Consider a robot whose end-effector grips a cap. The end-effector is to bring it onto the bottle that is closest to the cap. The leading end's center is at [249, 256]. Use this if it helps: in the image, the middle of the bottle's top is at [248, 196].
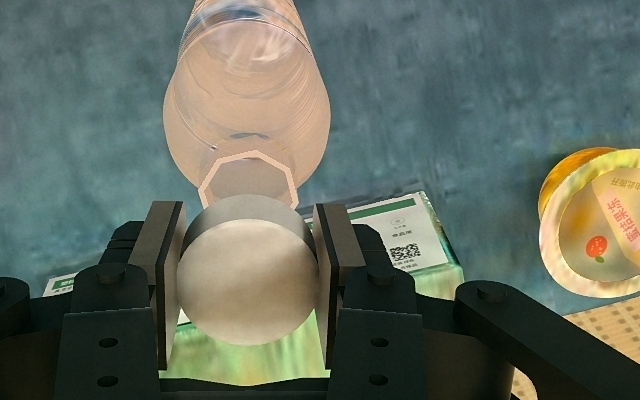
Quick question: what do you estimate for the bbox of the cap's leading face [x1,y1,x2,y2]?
[181, 194, 315, 313]

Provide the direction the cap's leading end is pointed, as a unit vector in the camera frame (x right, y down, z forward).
[-0.08, -0.39, 0.92]

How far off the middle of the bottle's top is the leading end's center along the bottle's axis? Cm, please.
2.1 cm

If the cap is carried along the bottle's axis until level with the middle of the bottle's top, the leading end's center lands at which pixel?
[248, 216]

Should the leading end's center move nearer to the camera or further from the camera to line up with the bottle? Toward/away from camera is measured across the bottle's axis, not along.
nearer

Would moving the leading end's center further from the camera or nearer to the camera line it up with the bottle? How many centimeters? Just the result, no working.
nearer, 0.5 cm

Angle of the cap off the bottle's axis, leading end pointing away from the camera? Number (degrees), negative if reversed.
2

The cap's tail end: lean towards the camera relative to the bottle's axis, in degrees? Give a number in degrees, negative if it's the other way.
2

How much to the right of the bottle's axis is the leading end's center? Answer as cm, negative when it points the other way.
0.0

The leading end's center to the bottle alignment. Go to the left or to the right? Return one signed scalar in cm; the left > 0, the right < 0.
0.0
